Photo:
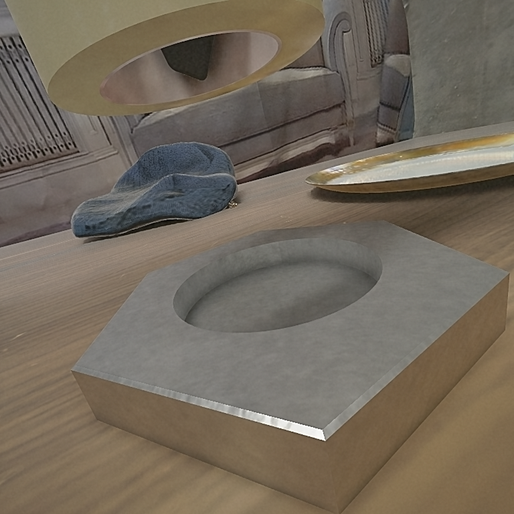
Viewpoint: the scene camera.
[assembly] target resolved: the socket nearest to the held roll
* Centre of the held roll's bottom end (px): [193, 75]
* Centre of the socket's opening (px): [273, 271]
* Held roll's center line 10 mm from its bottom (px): [180, 31]
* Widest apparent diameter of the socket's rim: 213 px
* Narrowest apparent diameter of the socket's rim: 86 px
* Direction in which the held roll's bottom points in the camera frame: [0.26, 0.91, 0.33]
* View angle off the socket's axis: 68 degrees
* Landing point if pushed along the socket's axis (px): [245, 282]
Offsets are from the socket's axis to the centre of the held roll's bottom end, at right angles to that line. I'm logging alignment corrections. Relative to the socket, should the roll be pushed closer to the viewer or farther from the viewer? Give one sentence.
It should be pushed farther from the viewer.
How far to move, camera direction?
3.9 mm away from the camera.
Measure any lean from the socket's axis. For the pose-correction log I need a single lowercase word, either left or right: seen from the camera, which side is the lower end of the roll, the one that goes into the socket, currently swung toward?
right
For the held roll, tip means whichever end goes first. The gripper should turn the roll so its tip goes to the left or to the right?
So the tip goes to the left.
